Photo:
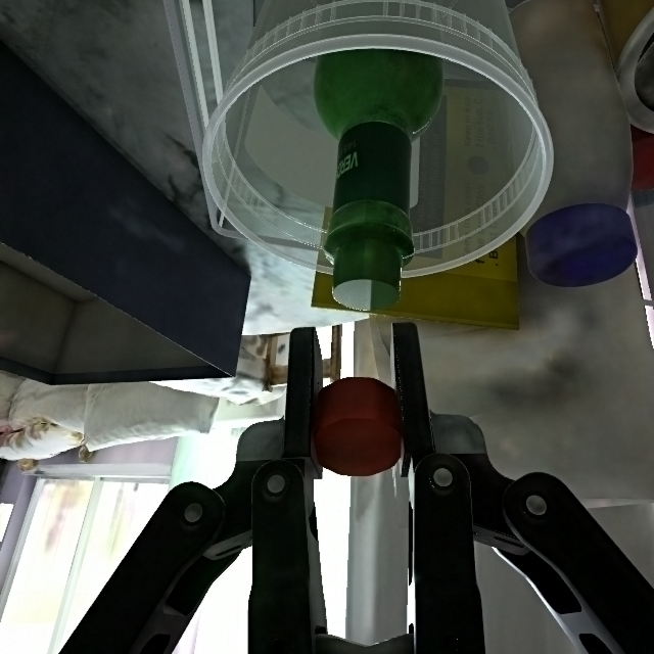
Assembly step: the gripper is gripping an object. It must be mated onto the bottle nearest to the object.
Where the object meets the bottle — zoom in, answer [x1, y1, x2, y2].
[240, 230, 520, 510]
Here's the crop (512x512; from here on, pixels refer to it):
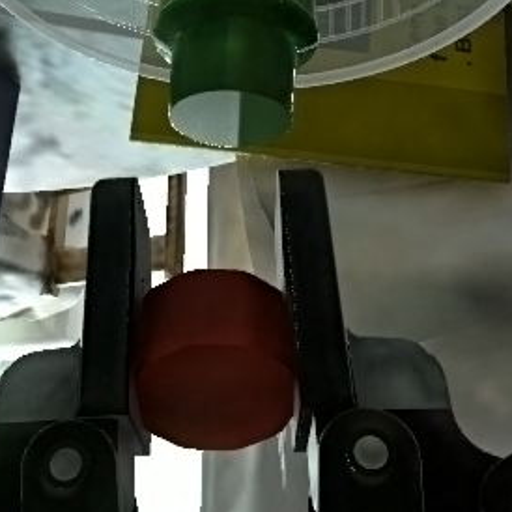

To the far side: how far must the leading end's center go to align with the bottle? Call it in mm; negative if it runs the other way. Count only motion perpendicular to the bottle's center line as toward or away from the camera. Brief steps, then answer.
Leading end at (213, 323), bottle at (230, 120)
Gap along the axis ≈ 33.2 mm
Pushed straight on, it lands at (226, 125)
Its miss has a component of 5.2 px to the far side
Scale that way ≈ 2.78 px/mm
Offset = 5.2 / 2.78 = 1.9 mm
Final answer: -1.9

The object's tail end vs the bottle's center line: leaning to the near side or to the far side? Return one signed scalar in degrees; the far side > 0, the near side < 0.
-30

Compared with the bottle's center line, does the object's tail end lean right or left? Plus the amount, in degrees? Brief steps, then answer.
Leading end at (213, 323)
10 mm back along its center line: (215, 376)
If it were straight, that would be at (209, 391)
The difference has a component of 5.1 px right
At about 7.03 px/mm, that's 5.1 / 7.03 = 0.7 mm
Its tail end leans asin(0.7 / 10) = 4° that way, so its leading end points left
Final answer: right, 4 degrees

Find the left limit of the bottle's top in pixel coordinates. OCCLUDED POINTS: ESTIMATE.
(167, 117)

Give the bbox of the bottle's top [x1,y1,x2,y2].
[168, 90, 292, 147]

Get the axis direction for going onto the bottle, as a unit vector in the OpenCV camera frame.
[0.09, -0.92, 0.39]

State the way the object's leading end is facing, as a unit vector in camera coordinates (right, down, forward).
[0.03, -0.60, 0.80]

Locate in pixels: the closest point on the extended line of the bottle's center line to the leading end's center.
(217, 321)

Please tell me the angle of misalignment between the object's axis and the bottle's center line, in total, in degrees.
30 degrees
